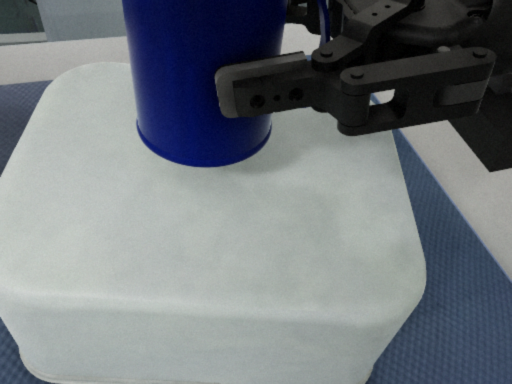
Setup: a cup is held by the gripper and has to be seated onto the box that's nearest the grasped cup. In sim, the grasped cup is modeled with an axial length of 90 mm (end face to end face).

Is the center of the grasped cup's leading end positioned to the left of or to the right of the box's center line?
left
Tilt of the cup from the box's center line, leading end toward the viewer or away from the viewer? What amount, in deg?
toward, 5°
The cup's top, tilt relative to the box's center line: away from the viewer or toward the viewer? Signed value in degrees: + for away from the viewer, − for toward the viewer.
5
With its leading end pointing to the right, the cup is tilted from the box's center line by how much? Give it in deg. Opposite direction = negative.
1
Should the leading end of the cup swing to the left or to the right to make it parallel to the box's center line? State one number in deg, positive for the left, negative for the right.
1
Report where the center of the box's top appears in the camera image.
(216, 161)
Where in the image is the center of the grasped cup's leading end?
(205, 123)
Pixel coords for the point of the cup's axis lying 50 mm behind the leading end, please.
(205, 37)
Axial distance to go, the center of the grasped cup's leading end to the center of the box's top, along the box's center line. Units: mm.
29.3 mm
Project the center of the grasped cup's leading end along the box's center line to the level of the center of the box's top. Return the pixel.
(204, 160)
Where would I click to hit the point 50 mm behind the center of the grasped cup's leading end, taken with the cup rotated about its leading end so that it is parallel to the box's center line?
(207, 42)
